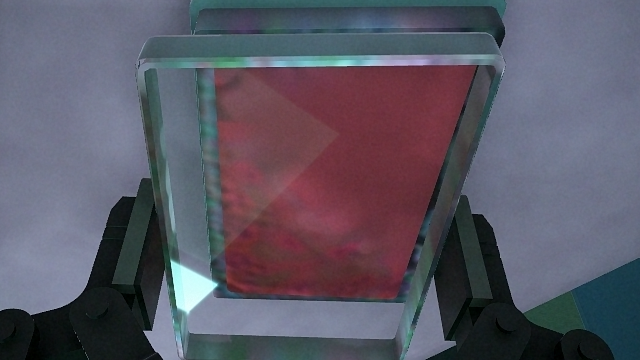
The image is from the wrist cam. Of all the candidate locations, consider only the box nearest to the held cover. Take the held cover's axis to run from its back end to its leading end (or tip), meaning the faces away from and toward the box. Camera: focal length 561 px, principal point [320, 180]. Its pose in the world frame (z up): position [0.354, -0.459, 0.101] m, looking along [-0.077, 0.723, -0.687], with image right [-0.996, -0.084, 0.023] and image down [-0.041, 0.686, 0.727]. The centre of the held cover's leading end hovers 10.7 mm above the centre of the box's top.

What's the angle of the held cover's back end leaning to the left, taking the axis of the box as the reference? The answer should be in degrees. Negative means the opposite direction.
0.3
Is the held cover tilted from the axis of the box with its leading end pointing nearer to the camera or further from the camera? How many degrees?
further, 4.0°
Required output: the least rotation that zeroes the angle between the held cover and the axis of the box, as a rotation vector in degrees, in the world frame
[-4, -1, 0]
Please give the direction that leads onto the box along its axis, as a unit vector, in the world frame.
[0.00, 0.00, -1.00]
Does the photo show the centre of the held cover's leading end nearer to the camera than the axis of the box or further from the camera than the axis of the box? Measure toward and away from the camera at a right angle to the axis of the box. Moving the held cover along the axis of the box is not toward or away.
nearer
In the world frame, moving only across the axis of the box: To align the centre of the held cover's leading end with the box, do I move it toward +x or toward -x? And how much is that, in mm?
-x, 7.2 mm
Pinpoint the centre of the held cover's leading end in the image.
[302, 222]
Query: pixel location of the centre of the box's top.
[325, 197]
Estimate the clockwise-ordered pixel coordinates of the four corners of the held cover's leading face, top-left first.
[132, 10], [498, 34], [398, 342], [183, 336]
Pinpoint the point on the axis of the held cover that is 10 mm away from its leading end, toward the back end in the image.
[302, 247]
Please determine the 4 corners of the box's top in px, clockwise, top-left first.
[183, 12], [508, 32], [407, 304], [213, 299]
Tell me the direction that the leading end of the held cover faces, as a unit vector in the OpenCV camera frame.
[-0.02, -0.68, 0.74]
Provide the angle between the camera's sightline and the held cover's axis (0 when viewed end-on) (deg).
46.9°
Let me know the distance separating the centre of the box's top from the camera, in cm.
17.4 cm
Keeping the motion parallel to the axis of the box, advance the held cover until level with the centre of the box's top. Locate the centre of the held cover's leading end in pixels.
[302, 194]
